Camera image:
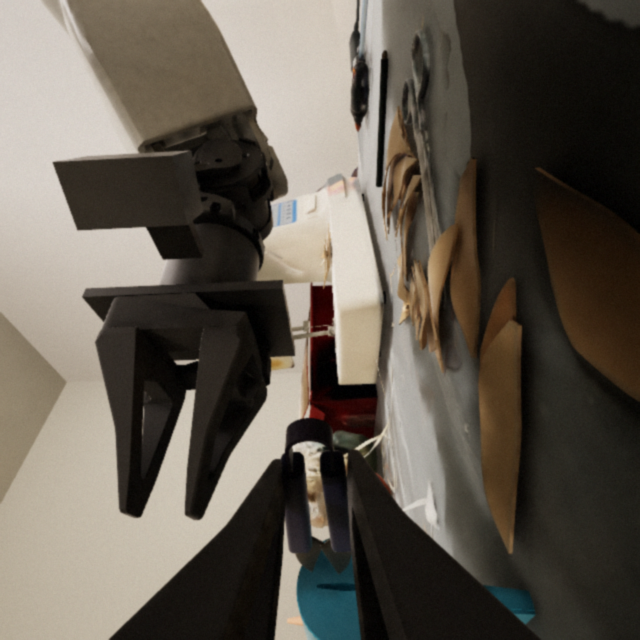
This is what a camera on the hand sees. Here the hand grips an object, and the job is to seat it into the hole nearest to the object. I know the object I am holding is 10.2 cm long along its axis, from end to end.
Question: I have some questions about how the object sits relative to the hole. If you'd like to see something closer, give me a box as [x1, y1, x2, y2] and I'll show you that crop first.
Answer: [240, 430, 420, 610]
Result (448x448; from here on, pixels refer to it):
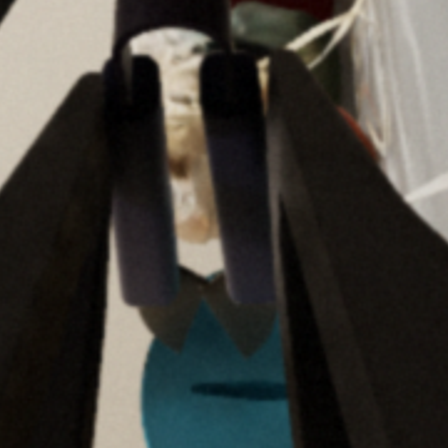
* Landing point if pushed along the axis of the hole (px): (213, 363)
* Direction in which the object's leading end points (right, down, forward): [0.05, 0.78, 0.62]
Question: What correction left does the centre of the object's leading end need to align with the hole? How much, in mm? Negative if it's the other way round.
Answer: -7.5
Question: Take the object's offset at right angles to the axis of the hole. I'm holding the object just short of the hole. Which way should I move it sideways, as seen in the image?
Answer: Right.
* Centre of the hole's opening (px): (259, 390)
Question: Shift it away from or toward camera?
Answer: Toward
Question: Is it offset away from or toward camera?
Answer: Away
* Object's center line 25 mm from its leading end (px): (205, 299)
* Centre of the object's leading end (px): (212, 357)
